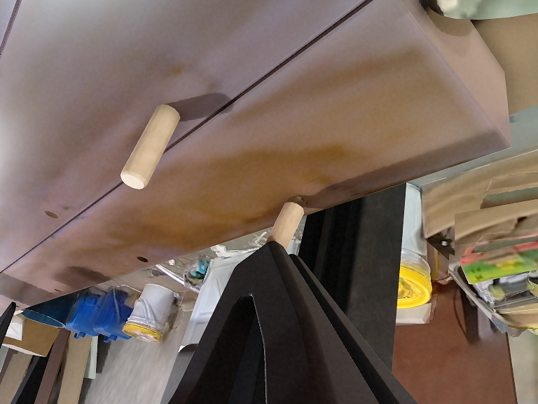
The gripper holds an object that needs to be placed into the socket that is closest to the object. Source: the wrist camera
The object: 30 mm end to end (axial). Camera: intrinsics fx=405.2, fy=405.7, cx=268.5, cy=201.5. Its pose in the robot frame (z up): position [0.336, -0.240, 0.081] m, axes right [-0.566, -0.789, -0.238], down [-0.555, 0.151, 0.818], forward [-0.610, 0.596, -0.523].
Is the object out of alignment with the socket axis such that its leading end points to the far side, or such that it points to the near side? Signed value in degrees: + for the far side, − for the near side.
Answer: -14

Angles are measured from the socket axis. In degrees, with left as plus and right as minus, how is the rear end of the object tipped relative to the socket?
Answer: +11°

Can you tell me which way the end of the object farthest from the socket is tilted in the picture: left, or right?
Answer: Left

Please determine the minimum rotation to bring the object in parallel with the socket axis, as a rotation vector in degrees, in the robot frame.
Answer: [17, 3, 0]

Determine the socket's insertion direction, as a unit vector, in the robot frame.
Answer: [0.00, 0.00, -1.00]

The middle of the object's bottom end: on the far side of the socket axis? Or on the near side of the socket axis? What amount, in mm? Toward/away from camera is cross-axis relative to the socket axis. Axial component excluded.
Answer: near side, 0.4 mm
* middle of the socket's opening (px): (297, 202)
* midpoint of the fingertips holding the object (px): (267, 260)
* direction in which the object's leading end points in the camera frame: [0.43, -0.85, 0.29]
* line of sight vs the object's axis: 72 deg
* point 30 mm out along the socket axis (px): (271, 309)
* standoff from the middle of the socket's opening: 1.7 mm
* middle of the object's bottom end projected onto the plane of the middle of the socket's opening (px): (296, 201)
